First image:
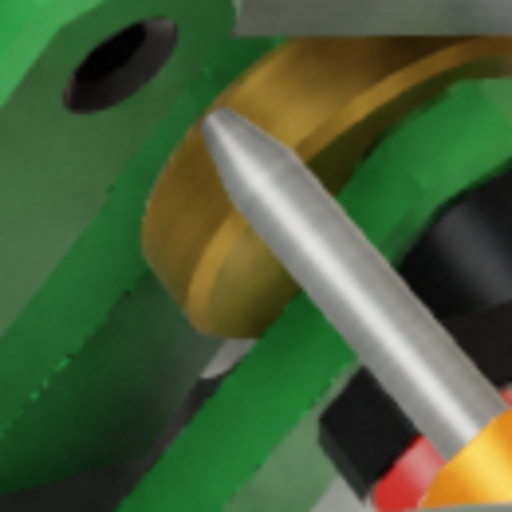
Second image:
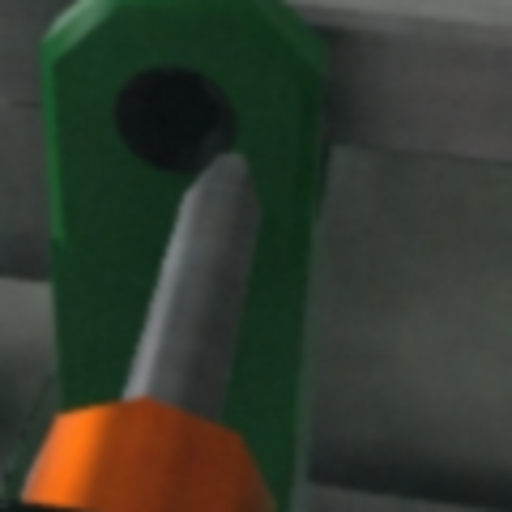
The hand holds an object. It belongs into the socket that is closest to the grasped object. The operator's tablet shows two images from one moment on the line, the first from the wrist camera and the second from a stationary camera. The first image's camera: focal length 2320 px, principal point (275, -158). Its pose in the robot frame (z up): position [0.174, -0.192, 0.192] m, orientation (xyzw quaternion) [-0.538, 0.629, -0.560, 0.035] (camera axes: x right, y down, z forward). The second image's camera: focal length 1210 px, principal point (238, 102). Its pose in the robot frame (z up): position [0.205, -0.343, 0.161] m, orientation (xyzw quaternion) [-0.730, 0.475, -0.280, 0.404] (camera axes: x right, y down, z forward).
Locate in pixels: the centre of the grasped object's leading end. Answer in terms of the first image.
(214, 119)
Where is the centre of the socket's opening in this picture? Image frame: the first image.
(120, 66)
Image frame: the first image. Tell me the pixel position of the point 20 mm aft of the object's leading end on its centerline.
(375, 312)
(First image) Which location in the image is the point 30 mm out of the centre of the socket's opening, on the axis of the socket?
(350, 370)
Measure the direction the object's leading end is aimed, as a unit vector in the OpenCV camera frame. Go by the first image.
[-0.60, -0.66, 0.45]
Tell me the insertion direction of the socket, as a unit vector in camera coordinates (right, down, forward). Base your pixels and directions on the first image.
[-0.57, -0.67, 0.47]
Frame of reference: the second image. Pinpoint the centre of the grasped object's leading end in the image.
(232, 167)
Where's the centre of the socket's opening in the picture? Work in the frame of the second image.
(175, 120)
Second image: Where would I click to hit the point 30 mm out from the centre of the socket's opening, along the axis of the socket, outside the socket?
(74, 366)
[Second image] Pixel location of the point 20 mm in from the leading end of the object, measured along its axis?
(190, 333)
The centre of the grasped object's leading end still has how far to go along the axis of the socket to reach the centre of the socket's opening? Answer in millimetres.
6 mm
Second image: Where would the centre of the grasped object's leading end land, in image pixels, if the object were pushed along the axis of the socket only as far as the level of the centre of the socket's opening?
(245, 127)
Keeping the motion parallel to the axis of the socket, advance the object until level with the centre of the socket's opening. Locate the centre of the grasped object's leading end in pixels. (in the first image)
(171, 63)
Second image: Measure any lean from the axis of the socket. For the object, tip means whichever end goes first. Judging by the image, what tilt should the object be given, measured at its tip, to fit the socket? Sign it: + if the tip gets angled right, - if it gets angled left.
1.8°
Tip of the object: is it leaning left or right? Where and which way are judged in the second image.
Left.
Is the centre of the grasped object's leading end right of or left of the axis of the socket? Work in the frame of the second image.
Right
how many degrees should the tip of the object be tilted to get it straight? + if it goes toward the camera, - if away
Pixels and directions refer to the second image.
+1.7°
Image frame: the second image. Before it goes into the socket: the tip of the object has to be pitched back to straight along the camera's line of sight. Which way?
Toward the lens
